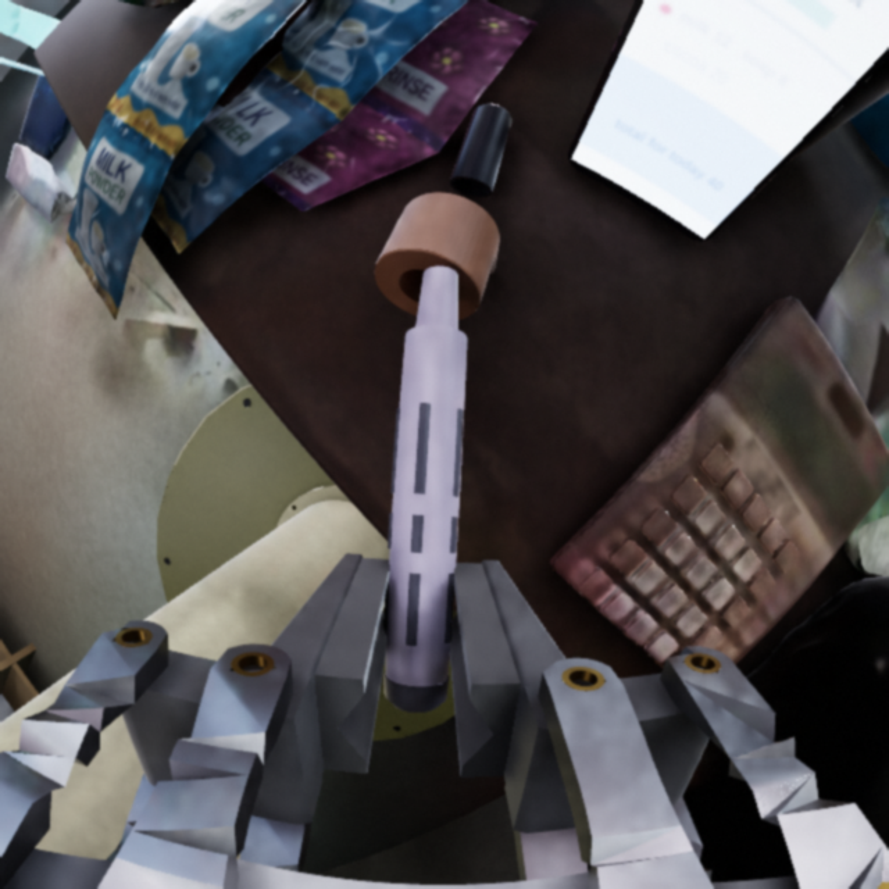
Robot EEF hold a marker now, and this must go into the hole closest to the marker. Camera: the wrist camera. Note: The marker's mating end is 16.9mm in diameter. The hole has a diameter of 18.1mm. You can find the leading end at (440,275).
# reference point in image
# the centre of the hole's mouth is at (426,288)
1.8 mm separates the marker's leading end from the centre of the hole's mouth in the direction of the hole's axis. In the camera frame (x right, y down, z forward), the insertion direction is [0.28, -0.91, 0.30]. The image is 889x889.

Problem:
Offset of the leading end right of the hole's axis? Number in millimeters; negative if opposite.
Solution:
2.6

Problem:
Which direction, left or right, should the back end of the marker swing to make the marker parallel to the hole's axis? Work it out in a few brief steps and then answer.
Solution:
Leading end at (440,275)
50 mm back along its center line: (429,445)
If it were straight, that would be at (382,429)
The difference has a component of 51.2 px right
At about 3.97 px/mm, that's 51.2 / 3.97 = 12.9 mm
Its back end leans asin(12.9 / 50) = 15° that way, so its leading end points left
So: Left

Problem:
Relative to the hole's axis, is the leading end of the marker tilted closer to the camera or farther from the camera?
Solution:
Closer

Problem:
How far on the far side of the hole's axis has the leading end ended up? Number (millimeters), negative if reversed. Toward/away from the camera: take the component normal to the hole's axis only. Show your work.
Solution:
Leading end at (440,275), hole at (426,288)
Gap along the axis ≈ 1.8 mm
Pushed straight in, it lands at (442,270)
Its miss has a component of 23.0 px closer to the camera
Scale that way ≈ 1.96 px/mm
Offset = 23.0 / 1.96 = 11.7 mm
So: -11.7
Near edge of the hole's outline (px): (432,272)
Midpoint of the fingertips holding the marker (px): (420,601)
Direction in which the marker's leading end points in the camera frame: [0.06, -0.99, 0.15]
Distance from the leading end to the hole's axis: 12.0 mm
